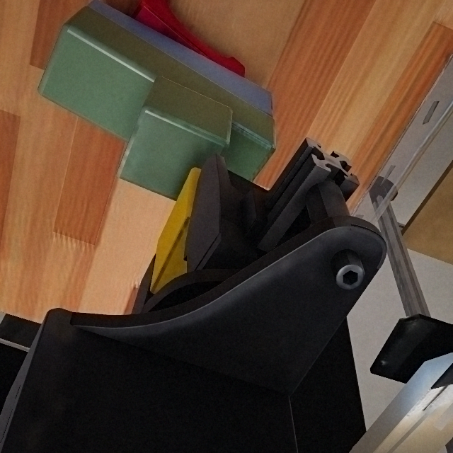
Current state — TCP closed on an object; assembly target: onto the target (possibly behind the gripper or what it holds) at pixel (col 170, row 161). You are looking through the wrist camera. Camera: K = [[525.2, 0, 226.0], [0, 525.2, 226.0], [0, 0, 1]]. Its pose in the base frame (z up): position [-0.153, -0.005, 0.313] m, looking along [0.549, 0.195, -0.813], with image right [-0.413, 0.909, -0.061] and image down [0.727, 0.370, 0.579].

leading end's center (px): (219, 221)
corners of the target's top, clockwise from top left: (141, 104), (231, 144), (196, 211), (113, 178)
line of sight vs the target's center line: 30°
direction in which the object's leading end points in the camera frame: [0.00, -0.57, 0.82]
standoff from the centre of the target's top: 18.7 mm
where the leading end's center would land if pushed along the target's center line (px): (223, 189)
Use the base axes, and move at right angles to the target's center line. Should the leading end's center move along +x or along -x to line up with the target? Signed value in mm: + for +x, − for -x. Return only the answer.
-1.9
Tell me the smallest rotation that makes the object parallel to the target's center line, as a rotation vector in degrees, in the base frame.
[3, 2, 0]
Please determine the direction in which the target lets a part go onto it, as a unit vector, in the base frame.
[0.00, 0.00, -1.00]
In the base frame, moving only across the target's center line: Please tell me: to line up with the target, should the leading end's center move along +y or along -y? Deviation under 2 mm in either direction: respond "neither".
-y
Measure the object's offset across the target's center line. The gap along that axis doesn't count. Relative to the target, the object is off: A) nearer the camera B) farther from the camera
B
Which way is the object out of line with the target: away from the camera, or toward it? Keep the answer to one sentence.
It is out of line away from the camera.
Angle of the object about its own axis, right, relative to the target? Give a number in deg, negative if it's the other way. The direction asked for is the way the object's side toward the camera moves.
0
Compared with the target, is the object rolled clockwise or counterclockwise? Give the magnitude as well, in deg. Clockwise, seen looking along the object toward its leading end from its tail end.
0°
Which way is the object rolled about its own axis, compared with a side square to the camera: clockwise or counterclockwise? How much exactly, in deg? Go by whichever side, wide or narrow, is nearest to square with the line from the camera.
clockwise, 23°
